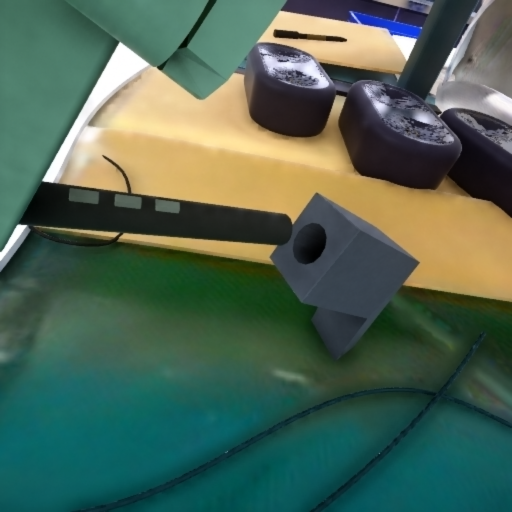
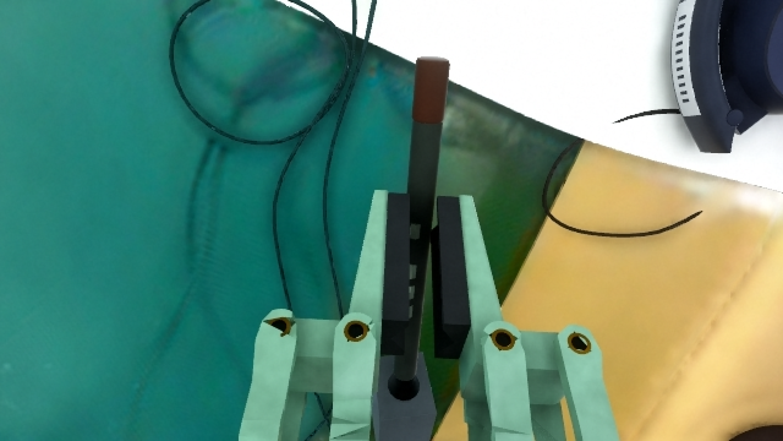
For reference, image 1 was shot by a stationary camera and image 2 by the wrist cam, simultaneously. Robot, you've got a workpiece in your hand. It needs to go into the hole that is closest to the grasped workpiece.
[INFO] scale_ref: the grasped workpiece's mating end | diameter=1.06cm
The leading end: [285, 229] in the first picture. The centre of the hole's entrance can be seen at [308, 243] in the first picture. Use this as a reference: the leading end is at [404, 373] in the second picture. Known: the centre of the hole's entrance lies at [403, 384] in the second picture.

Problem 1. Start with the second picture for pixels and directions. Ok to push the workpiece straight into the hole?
No. Swing the workpiece's rear end 16 deg toward the camera, pivoting on its leading end. Then guide it straight in.
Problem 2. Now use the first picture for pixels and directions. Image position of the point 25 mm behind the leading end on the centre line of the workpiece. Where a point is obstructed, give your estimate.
[213, 222]
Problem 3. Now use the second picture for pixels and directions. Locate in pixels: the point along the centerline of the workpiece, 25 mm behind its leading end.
[408, 330]
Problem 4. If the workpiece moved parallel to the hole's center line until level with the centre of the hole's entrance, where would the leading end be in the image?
[402, 388]
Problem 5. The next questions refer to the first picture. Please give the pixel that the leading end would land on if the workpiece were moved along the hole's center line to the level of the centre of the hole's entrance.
[312, 241]
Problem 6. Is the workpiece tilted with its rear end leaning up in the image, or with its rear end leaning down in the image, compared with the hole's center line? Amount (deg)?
14 deg down
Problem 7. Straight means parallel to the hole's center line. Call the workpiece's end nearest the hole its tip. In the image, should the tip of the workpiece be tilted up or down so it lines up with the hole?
down
